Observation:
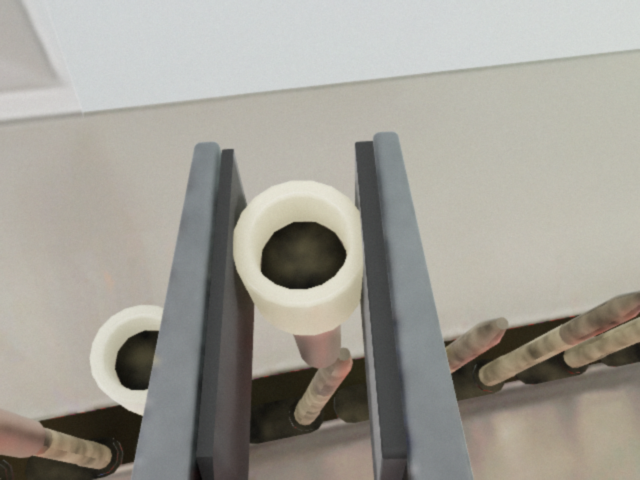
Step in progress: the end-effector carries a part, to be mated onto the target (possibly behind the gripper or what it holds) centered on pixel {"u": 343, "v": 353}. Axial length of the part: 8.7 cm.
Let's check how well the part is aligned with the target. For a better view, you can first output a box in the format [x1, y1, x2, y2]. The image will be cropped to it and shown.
[270, 290, 380, 400]
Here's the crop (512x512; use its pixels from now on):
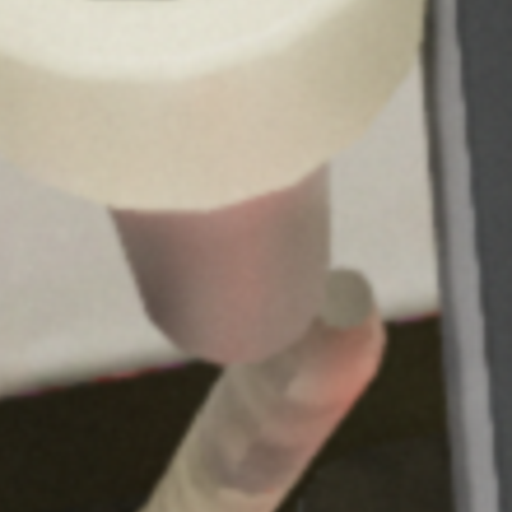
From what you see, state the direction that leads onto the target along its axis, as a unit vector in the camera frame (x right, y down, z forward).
[-0.10, 0.38, 0.92]
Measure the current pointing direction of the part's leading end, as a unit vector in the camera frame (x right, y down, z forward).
[0.04, 0.36, 0.93]
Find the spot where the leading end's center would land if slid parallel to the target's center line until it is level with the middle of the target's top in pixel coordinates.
(225, 284)
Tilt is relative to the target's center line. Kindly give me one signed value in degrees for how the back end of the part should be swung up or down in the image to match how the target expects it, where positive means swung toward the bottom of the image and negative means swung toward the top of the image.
-2°
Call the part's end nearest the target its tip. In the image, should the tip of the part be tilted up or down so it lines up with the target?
down
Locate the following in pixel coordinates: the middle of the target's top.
(343, 297)
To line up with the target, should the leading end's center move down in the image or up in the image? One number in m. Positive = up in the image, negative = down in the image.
-0.0007
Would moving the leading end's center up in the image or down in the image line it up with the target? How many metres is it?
Down, 0.0007 m
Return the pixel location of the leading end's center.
(233, 266)
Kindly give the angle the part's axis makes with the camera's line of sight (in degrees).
11 degrees
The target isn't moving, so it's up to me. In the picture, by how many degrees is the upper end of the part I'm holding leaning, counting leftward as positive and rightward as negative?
8°
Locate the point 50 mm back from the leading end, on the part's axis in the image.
(192, 54)
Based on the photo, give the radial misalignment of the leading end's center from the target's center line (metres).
0.0076 m
